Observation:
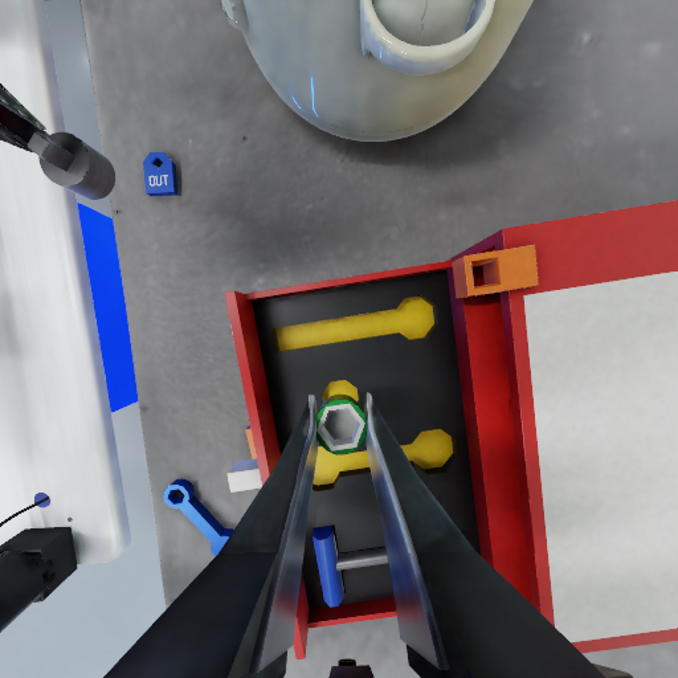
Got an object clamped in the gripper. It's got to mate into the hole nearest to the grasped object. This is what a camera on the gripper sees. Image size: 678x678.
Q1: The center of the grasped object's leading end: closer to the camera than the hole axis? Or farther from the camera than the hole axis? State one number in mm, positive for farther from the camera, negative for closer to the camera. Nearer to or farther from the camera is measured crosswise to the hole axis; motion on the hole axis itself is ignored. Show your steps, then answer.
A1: Leading end at x=340, y=415, hole at x=340, y=398
Gap along the axis ≈ 37.6 mm
Pushed straight in, it lands at x=340, y=392
Its miss has a component of 5.3 px closer to the camera
Scale that way ≈ 1.43 px/mm
Offset = 5.3 / 1.43 = 3.7 mm
Answer: -3.7

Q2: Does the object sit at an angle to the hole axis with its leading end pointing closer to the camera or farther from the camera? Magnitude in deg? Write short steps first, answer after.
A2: Leading end at x=340, y=415
20 mm back along its center line: x=340, y=424
If it were straight, that would be at x=340, y=435
The difference has a component of 10.0 px closer to the camera
At about 2.25 px/mm, that's 10.0 / 2.25 = 4.4 mm
Its tail end leans asin(4.4 / 20) = 13° that way, so its leading end points farther from the camera
Answer: farther, 13°
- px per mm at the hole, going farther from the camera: 1.4
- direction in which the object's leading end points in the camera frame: [0.00, 0.14, 0.99]
